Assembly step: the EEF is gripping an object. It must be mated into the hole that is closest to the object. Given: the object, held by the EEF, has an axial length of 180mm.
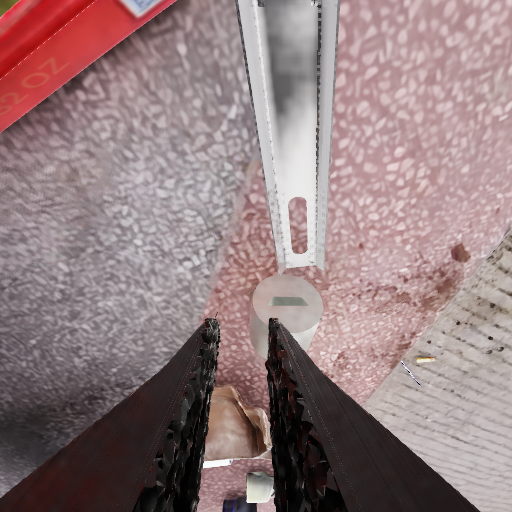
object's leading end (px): [300, 269]
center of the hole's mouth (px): [287, 301]
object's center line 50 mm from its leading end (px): [296, 181]
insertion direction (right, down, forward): [-0.06, 0.70, 0.71]
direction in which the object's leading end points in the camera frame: [0.16, 0.64, 0.76]
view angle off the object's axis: 36.8 deg
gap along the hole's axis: 26.2 mm
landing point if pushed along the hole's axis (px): [292, 300]
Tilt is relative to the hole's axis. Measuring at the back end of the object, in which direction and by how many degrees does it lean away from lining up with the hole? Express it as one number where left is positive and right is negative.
+10.6°
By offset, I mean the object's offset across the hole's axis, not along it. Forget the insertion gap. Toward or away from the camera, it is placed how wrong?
Too far away from the camera
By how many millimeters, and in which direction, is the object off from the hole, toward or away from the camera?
1.2 mm away from the camera
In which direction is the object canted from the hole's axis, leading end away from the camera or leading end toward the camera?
away
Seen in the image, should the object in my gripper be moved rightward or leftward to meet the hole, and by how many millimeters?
Leftward, 2.4 mm
